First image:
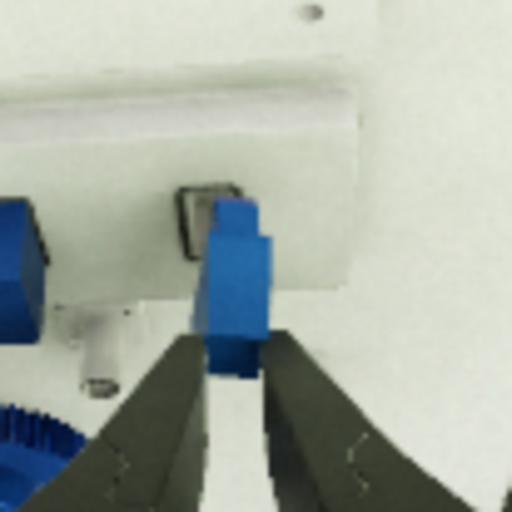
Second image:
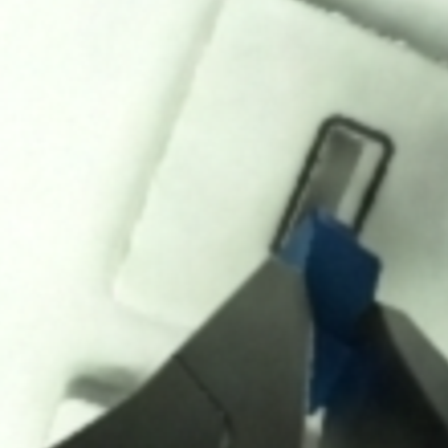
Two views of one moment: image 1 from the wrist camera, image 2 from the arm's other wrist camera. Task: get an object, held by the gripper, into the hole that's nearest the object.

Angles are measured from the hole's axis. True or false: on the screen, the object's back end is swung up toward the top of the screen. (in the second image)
False
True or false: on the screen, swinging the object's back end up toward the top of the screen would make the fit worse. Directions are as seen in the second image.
False
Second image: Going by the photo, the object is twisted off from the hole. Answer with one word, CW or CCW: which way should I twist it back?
CCW
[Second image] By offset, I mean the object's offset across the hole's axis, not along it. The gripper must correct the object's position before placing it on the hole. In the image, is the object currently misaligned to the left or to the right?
To the left
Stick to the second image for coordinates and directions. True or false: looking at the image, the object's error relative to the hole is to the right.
False
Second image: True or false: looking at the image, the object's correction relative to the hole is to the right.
True
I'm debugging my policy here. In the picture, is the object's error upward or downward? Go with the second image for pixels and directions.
Downward
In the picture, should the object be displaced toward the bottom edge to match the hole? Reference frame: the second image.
No
